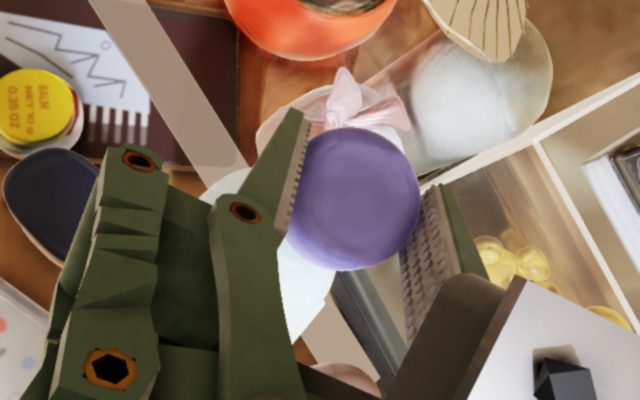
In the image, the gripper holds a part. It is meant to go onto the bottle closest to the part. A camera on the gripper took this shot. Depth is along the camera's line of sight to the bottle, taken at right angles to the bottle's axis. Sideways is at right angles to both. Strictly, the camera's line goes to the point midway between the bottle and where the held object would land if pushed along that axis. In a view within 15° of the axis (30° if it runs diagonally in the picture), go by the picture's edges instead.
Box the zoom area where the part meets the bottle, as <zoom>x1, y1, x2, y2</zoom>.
<zoom>190, 90, 440, 340</zoom>
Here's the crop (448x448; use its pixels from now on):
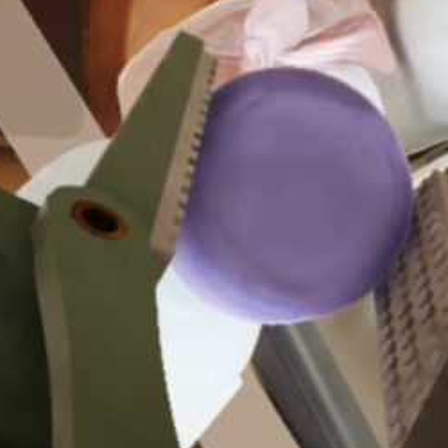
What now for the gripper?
Tilt the part's rear end 7° away from the camera, pivoting on its leading end. Move the part 4 mm toward the camera. Then guide it straight on.
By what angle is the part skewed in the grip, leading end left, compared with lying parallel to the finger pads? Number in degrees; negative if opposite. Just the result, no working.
0
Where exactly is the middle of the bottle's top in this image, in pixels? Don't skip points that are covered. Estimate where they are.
[197, 243]
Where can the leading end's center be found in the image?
[270, 203]
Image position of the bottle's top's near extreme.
[115, 289]
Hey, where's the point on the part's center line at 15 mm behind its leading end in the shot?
[297, 187]
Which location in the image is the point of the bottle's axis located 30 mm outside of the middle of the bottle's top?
[253, 211]
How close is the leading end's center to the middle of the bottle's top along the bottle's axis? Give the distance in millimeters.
29 mm
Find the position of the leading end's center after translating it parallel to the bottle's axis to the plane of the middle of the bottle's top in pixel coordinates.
[215, 234]
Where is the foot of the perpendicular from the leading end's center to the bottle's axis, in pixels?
[250, 212]
